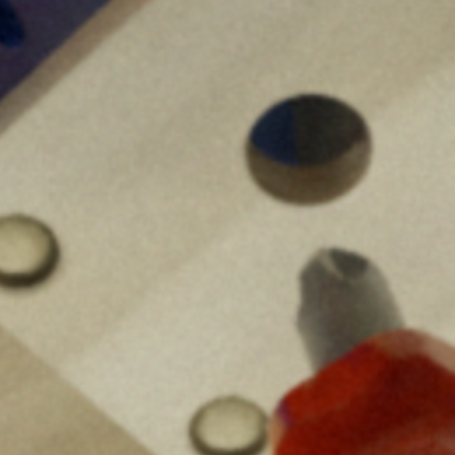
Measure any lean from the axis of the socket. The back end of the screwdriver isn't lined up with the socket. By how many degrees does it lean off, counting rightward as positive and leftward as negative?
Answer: +5°

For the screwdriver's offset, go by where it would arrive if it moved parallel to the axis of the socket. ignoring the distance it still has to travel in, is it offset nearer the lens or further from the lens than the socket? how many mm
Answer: nearer the lens, 2.3 mm

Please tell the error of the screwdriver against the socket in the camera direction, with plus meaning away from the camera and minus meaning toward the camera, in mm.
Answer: -2.3 mm

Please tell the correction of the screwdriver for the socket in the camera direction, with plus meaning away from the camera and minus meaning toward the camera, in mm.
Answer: +2.3 mm

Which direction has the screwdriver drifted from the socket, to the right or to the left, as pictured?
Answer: It has drifted to the right.

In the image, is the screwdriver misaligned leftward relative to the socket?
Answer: No

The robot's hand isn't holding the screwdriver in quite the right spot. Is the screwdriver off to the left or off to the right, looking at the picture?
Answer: It's off to the right.

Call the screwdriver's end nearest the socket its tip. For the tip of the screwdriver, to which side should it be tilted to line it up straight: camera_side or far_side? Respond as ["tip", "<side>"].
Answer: ["tip", "camera_side"]

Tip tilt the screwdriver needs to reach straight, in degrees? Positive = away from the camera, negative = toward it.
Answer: -12°
